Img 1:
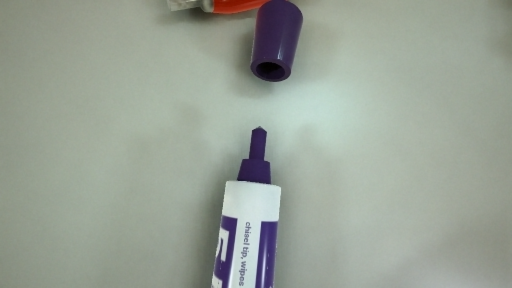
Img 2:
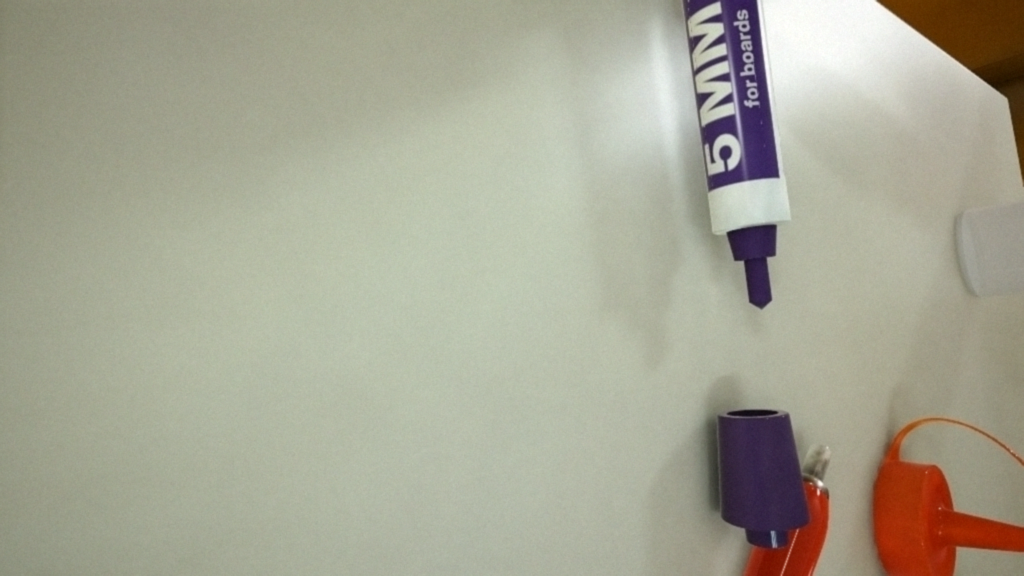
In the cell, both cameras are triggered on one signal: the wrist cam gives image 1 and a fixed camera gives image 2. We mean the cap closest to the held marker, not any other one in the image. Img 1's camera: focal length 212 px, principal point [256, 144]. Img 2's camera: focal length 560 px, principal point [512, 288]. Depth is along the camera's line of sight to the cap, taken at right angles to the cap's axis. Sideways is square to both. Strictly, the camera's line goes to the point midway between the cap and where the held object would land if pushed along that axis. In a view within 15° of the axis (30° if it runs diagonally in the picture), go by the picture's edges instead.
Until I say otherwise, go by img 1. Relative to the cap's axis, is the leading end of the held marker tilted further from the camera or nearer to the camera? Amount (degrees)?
0°
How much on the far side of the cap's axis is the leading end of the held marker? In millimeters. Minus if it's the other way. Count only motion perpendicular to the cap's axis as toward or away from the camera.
-4.9
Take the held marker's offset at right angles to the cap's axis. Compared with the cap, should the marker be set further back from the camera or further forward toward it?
Further back
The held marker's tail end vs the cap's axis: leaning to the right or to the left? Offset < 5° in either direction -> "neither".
neither
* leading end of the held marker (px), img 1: [260, 125]
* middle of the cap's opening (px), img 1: [270, 71]
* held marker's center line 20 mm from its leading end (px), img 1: [253, 187]
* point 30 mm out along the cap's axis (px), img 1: [256, 147]
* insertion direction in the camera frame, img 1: [0.17, -0.96, 0.23]
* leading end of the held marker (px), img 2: [761, 309]
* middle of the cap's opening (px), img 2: [752, 413]
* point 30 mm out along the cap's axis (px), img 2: [736, 285]
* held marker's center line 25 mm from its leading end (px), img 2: [747, 203]
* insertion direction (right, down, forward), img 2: [0.08, 0.99, -0.10]
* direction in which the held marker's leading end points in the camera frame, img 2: [0.11, 0.99, -0.04]
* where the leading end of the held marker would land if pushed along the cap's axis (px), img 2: [774, 413]
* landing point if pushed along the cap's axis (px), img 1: [271, 63]
